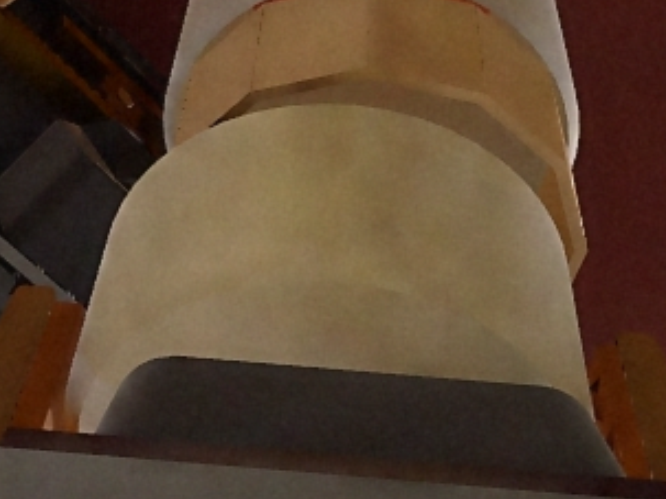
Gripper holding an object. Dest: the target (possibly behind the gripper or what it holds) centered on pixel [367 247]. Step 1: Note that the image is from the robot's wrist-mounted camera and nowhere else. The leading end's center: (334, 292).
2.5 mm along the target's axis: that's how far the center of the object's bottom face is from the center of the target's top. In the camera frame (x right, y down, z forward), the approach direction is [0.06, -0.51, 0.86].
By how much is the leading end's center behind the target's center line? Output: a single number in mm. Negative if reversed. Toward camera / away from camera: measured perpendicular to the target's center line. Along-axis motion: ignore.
5
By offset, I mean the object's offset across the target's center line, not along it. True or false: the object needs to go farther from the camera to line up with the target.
False
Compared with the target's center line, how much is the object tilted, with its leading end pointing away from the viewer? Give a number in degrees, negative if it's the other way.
1
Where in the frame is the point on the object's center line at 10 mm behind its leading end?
(330, 360)
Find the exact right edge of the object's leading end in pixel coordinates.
(567, 303)
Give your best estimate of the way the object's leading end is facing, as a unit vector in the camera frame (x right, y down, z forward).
[0.06, -0.50, 0.86]
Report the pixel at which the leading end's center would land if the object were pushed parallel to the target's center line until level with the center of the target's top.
(334, 276)
